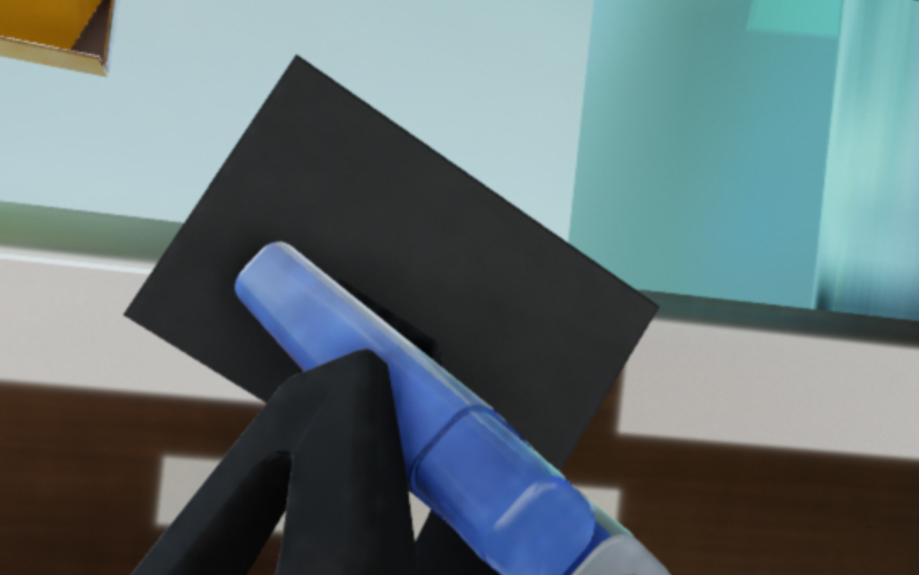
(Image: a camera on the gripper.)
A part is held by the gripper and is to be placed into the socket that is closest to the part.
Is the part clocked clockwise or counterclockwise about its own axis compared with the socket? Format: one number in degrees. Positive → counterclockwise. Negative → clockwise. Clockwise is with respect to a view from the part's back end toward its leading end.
-9

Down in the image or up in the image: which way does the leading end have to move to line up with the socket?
Down

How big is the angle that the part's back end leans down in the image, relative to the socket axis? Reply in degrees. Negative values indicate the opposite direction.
17

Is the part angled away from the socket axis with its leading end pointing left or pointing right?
Left

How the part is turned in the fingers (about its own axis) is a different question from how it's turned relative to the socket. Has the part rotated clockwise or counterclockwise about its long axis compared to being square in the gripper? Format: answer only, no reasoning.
Clockwise
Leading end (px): x=302, y=306
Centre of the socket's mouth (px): x=365, y=345
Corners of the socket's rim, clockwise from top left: x=322, y=267, x=451, y=351, x=407, y=421, x=276, y=338
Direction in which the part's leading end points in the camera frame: [-0.41, -0.31, 0.86]
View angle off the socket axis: 10°

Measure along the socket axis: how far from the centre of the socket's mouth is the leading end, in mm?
Hard to tell from nearly end-on: probably 1 to 19 mm. A look from the side would help.
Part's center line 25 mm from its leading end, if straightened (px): x=319, y=309
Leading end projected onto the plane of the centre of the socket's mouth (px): x=296, y=305
